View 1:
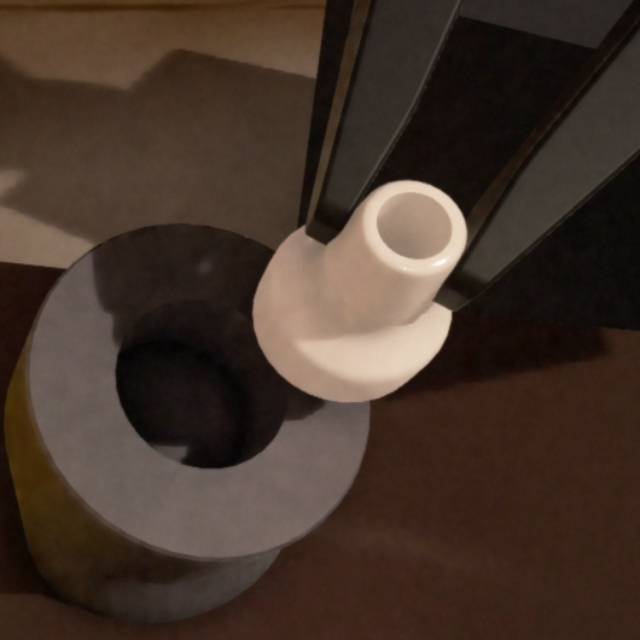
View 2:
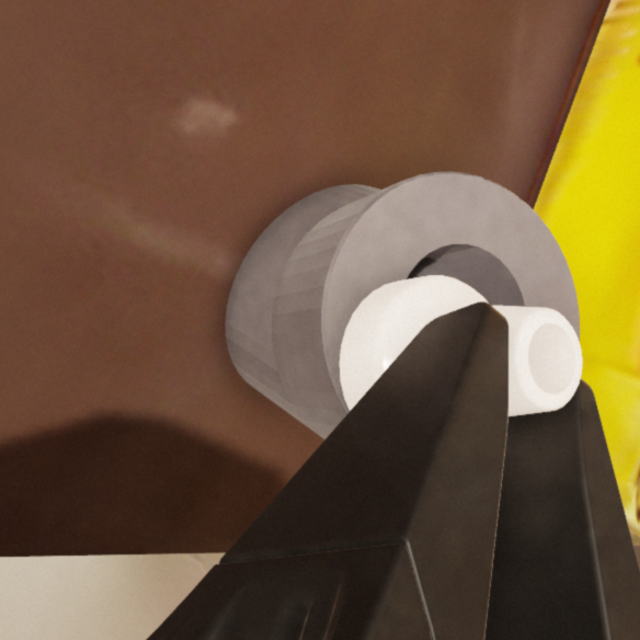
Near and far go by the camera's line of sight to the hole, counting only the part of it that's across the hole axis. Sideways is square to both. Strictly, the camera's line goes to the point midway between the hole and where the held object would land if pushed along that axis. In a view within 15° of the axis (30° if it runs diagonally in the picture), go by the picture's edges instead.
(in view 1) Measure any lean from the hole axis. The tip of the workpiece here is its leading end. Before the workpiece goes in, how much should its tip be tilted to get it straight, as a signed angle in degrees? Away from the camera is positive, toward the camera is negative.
-8°
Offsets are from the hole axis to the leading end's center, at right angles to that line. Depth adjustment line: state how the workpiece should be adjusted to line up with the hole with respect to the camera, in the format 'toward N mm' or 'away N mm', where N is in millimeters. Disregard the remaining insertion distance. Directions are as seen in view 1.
toward 16.8 mm
